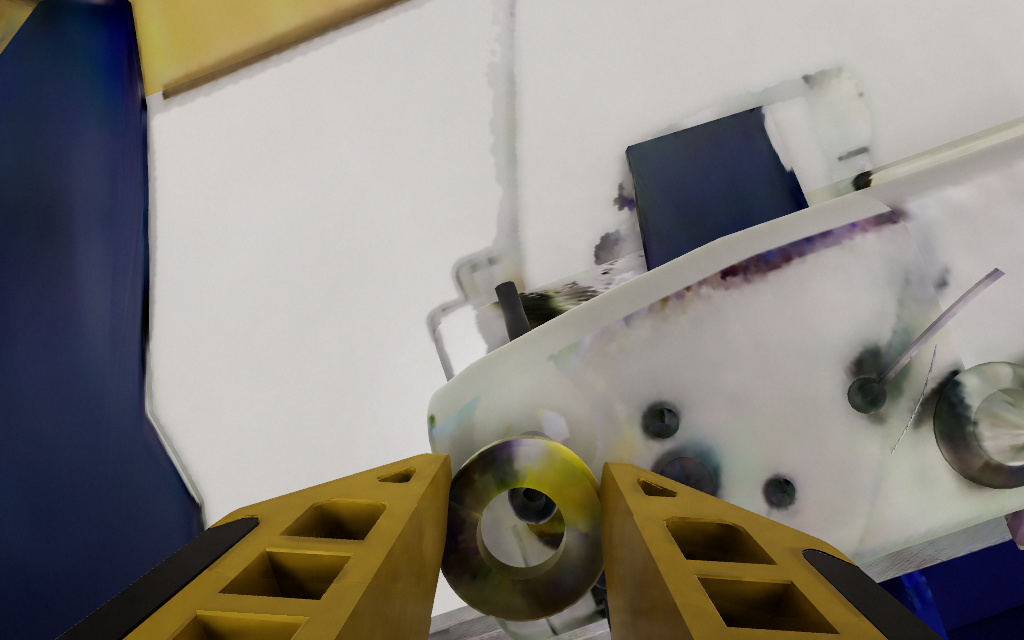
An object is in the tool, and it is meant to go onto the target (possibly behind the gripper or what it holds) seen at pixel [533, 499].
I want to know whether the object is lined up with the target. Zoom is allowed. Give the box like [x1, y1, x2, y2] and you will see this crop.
[390, 410, 620, 640]
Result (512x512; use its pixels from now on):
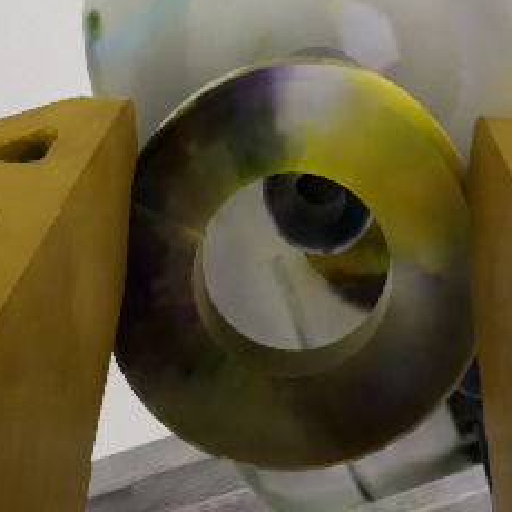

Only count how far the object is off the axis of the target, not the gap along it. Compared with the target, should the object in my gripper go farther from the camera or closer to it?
It should go closer to the camera.

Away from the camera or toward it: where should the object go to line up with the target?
Toward it

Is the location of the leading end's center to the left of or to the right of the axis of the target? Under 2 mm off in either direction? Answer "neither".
Left

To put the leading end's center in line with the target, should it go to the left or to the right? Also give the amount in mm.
Right, 2.6 mm
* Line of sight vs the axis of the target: 19.5°
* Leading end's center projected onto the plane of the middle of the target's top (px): (291, 239)
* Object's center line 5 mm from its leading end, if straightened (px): (289, 272)

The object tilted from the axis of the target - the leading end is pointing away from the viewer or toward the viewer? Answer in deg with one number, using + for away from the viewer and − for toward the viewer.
0.9
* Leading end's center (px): (291, 249)
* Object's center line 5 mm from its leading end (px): (289, 271)
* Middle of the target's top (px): (320, 198)

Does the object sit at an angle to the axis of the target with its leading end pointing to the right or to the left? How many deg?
Right, 0.2°
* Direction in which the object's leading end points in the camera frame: [0.05, 0.05, 1.00]
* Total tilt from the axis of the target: 0.9°
